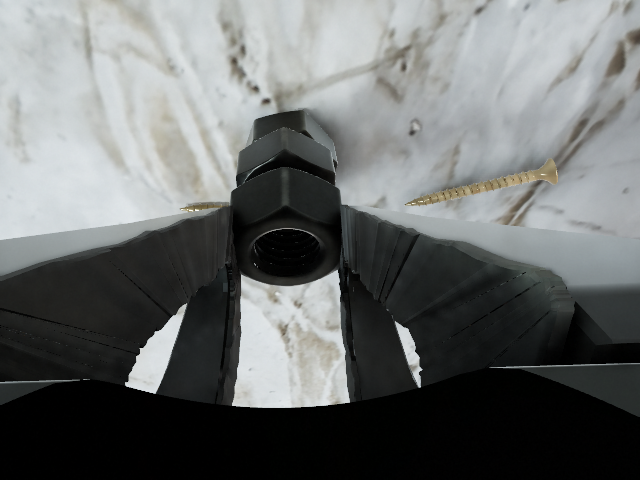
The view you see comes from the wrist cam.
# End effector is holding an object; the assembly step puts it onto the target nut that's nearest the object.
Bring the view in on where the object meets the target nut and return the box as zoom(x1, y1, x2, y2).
zoom(170, 90, 390, 310)
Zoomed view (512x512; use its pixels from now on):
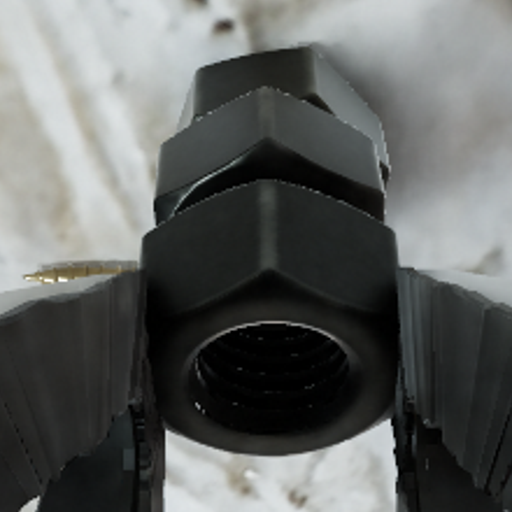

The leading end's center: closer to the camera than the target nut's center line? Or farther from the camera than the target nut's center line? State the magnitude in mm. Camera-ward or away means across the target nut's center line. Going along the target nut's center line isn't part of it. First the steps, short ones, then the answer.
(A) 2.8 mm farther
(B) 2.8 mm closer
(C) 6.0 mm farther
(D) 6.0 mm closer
Leading end at (271, 275), target nut at (272, 259)
Gap along the axis ≈ 6.3 mm
Pushed straight on, it lands at (269, 234)
Its miss has a component of 25.3 px closer to the camera
Scale that way ≈ 9.01 px/mm
Offset = 25.3 / 9.01 = 2.8 mm
=> B

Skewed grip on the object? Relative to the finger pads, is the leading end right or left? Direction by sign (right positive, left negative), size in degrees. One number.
0

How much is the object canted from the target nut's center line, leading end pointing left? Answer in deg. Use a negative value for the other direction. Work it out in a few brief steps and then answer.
Leading end at (271, 275)
10 mm back along its center line: (272, 364)
If it were straight, that would be at (274, 349)
The difference has a component of 2.2 px left
At about 12.47 px/mm, that's 2.2 / 12.47 = 0.2 mm
Its tail end leans asin(0.2 / 10) = 1° that way, so its leading end points right
=> -1

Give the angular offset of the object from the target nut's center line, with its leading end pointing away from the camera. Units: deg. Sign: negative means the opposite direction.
-10

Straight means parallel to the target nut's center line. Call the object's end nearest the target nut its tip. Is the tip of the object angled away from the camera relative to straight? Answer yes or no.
no

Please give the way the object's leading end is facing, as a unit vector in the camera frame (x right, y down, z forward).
[-0.06, -0.76, 0.64]

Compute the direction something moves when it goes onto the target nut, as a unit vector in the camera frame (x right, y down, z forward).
[-0.08, -0.64, 0.76]

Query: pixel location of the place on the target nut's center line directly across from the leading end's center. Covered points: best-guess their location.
(274, 300)
